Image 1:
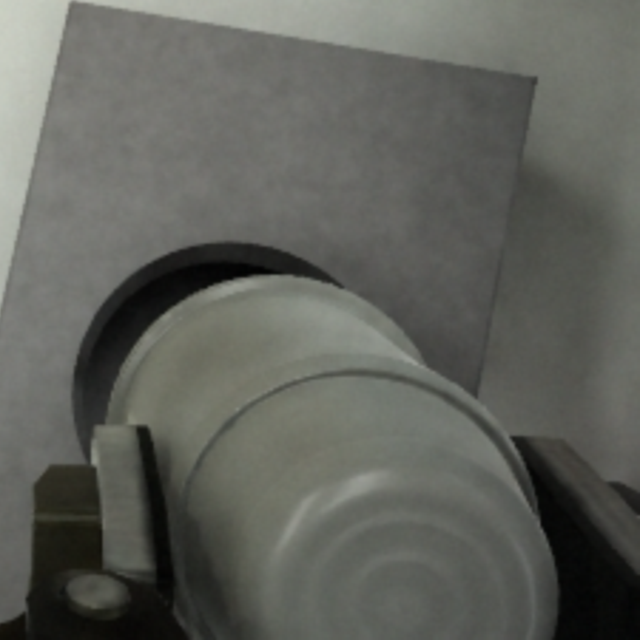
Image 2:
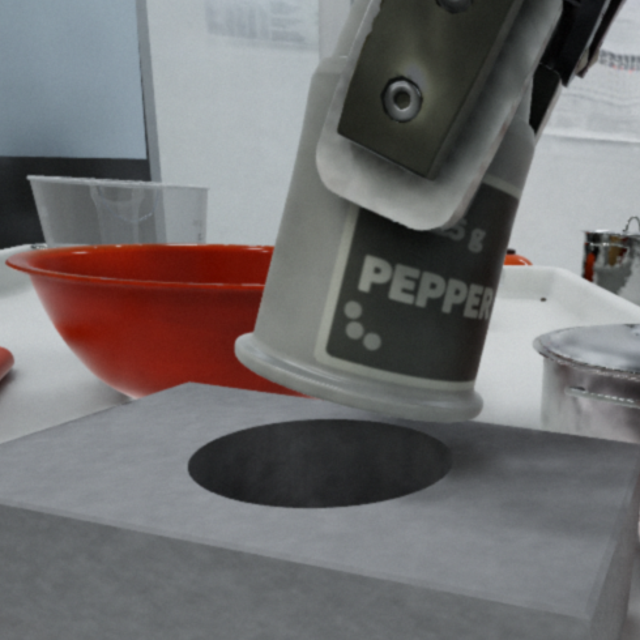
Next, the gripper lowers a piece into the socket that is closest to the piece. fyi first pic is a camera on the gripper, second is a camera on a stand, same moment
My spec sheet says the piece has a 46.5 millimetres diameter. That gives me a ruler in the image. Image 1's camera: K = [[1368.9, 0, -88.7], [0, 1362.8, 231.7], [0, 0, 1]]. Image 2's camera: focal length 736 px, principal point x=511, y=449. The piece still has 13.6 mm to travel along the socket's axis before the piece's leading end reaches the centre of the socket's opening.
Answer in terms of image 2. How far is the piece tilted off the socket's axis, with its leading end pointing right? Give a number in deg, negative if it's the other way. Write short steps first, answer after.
Leading end at x=362, y=382
20 mm back along its center line: x=387, y=278
If it were straight, that would be at x=361, y=274
The difference has a component of 26.5 px right
At about 5.61 px/mm, that's 26.5 / 5.61 = 4.7 mm
Its rear end leans asin(4.7 / 20) = 14° that way, so its leading end points left
=> -14
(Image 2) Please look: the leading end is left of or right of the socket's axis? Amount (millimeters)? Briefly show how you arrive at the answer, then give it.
Leading end at x=362, y=382, socket at x=326, y=456
Gap along the axis ≈ 13.6 mm
Pushed straight in, it lands at x=362, y=450
Its miss has a component of 36.8 px right
Scale that way ≈ 5.34 px/mm
Offset = 36.8 / 5.34 = 6.9 mm
=> Right, 6.9 mm
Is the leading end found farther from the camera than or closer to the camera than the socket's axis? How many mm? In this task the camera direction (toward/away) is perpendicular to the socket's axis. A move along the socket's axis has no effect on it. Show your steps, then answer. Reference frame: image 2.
Leading end at x=362, y=382, socket at x=326, y=456
Gap along the axis ≈ 13.6 mm
Pushed straight in, it lands at x=362, y=450
Its miss has a component of 5.5 px farther from the camera
Scale that way ≈ 1.76 px/mm
Offset = 5.5 / 1.76 = 3.1 mm
=> Farther, 3.1 mm
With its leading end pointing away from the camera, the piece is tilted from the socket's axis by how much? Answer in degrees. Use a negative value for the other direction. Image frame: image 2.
-2
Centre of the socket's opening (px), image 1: x=230, y=397
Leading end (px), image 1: x=270, y=436
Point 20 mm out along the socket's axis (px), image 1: x=236, y=393
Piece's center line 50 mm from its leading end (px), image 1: x=351, y=540
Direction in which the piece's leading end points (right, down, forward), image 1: [0.09, -0.07, 0.99]
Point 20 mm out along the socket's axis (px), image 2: x=323, y=352
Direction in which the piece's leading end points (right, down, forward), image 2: [-0.28, 0.93, 0.23]
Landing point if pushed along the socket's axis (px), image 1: x=264, y=436
